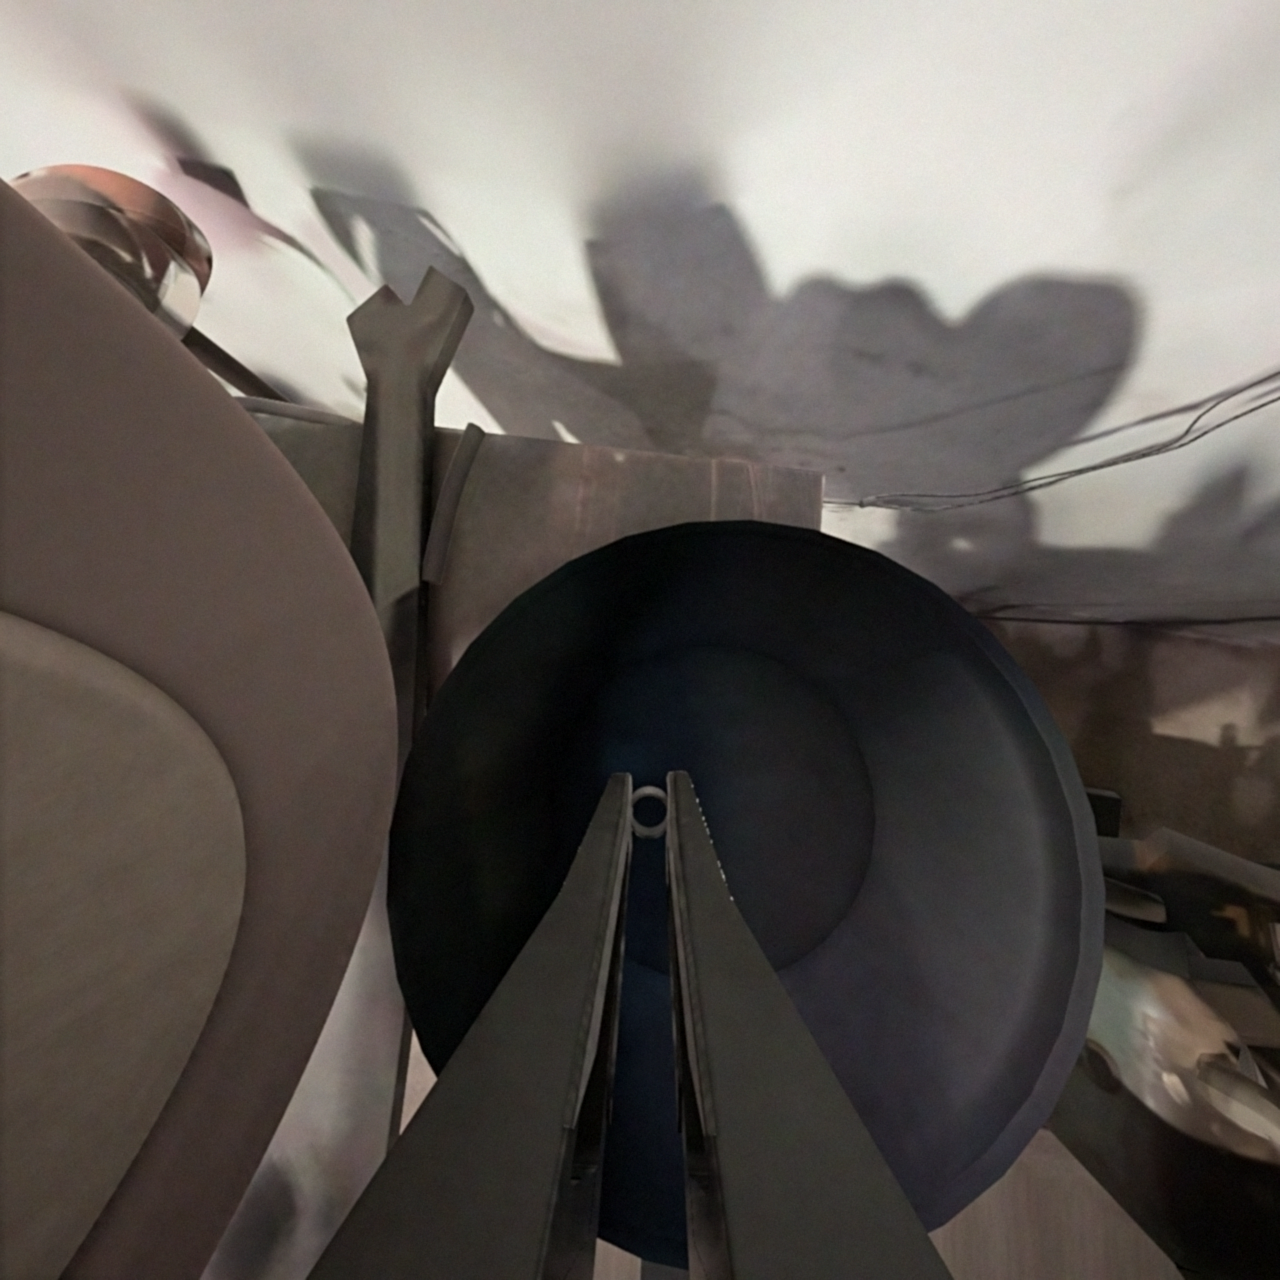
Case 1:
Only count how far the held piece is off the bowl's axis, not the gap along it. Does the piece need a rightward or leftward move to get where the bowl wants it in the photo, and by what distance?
Rightward, 19 mm

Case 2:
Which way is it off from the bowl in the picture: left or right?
Left

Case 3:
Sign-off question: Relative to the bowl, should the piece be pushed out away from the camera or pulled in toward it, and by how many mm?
Out away from the camera, 20 mm
